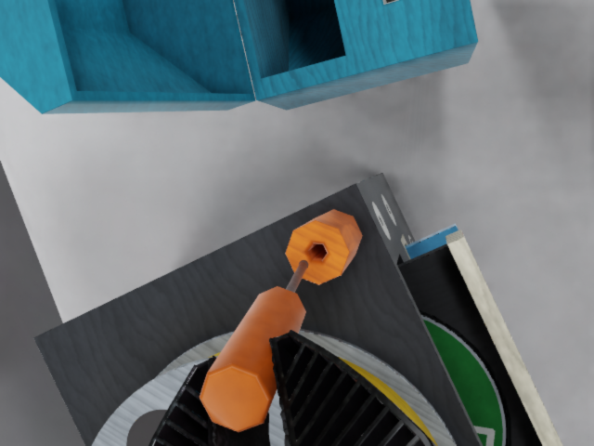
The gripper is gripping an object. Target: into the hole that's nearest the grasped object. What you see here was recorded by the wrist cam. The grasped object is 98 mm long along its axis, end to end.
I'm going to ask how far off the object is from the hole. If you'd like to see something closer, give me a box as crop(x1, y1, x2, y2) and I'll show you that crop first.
crop(250, 210, 350, 310)
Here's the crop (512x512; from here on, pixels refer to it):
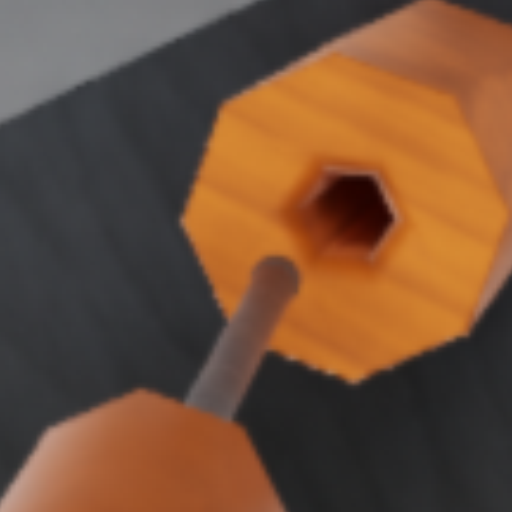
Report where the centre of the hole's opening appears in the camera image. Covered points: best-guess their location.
(343, 218)
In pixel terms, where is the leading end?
(279, 273)
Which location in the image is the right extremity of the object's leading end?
(304, 274)
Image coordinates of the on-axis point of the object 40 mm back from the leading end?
(180, 465)
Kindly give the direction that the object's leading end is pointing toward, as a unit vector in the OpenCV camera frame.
[0.15, -0.21, 0.97]
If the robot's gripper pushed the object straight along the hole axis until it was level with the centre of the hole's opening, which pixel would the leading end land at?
(287, 266)
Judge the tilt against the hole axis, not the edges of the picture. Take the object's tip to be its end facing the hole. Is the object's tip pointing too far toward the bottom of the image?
No
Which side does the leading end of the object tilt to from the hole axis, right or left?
Left
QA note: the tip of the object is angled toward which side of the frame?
Left
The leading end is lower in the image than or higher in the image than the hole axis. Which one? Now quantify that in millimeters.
Lower, 3.6 mm
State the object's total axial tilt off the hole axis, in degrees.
6.6 deg
